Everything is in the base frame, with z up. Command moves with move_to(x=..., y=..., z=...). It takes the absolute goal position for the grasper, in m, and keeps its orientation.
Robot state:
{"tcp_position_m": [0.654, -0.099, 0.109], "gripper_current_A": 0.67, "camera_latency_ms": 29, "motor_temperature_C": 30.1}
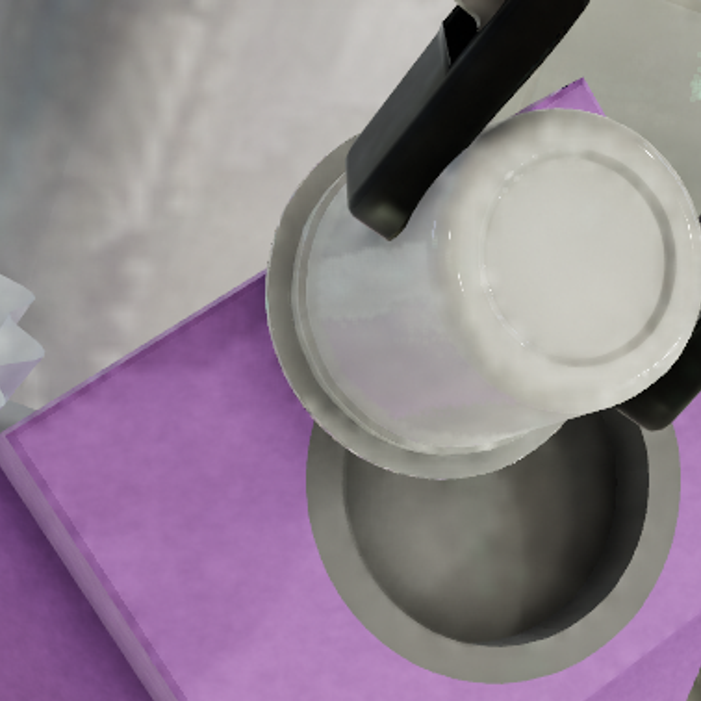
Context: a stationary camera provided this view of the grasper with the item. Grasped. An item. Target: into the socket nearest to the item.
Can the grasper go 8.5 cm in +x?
move_to(x=0.739, y=-0.099, z=0.109)
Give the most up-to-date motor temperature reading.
30.1 C
